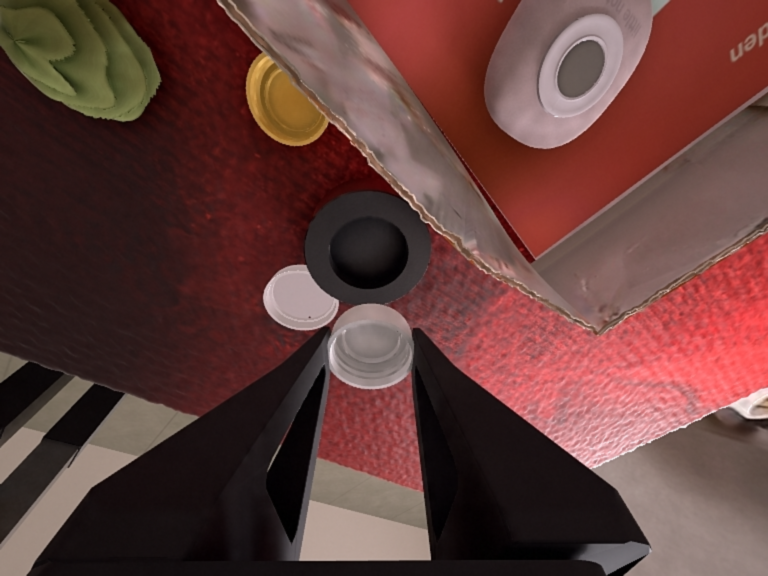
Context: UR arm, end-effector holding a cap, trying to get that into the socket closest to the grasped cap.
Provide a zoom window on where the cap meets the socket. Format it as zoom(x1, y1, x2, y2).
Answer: zoom(230, 160, 480, 410)
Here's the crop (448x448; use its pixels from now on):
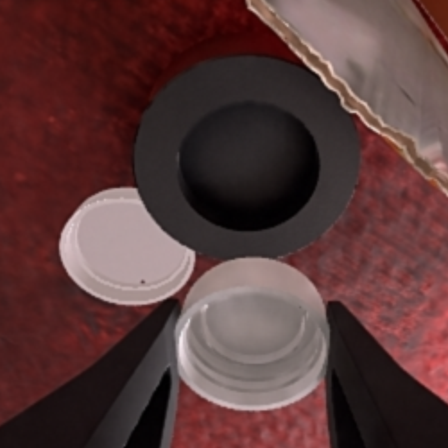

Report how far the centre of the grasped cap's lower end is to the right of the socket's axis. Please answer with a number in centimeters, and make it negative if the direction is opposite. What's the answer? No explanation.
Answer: -0.18

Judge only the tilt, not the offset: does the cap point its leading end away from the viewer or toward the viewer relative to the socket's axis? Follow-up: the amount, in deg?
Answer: Away, 5°

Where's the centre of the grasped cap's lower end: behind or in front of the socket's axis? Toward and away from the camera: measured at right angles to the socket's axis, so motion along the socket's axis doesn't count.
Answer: Behind

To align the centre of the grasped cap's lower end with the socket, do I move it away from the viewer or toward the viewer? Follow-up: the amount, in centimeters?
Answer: Toward, 2.23 cm

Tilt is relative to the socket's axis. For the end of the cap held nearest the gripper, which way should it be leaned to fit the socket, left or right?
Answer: right

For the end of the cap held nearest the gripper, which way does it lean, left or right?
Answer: left
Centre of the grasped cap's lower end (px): (254, 314)
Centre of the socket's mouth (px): (249, 171)
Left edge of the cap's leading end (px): (185, 317)
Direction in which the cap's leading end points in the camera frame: [-0.01, -0.46, 0.89]
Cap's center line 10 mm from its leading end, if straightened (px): (256, 344)
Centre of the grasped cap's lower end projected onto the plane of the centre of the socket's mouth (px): (248, 240)
